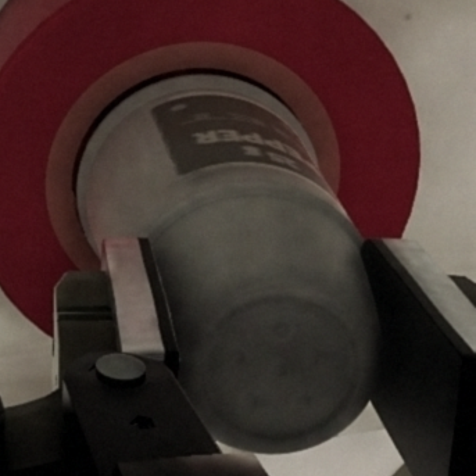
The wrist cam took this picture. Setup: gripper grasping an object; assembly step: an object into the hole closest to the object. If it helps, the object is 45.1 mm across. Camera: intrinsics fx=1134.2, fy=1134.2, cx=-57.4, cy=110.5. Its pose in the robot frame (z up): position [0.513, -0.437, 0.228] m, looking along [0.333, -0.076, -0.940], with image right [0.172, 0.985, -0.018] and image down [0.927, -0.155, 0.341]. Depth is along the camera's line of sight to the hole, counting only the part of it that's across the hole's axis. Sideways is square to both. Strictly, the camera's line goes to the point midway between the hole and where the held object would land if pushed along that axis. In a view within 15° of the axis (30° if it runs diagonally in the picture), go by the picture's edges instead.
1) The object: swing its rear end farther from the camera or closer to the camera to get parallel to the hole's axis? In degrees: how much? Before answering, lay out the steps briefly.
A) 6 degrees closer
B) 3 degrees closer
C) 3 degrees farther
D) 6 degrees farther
If it were straight, the object would be seen about 26° from end-on
It's seen about 20° from end-on
Its rear end leans 26 - 20 = 6° closer to the camera, so its leading end points farther from the camera
Final answer: D
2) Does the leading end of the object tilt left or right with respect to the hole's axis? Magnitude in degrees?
0 degrees
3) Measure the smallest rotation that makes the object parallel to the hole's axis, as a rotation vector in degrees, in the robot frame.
[-2, 6, 0]
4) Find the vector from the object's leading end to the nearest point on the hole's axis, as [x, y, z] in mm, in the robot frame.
[0.1, -0.1, 0.0]
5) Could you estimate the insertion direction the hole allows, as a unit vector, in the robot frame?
[0.00, 0.00, -1.00]
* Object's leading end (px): (195, 188)
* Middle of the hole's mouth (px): (191, 182)
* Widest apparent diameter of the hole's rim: 244 px
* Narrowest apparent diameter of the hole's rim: 217 px
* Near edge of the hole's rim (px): (143, 80)
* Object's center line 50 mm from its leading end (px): (245, 296)
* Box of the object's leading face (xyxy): [77, 73, 316, 297]
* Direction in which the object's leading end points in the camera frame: [0.07, -0.25, 0.97]
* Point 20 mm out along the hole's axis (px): (213, 227)
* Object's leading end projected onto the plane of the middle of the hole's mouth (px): (192, 181)
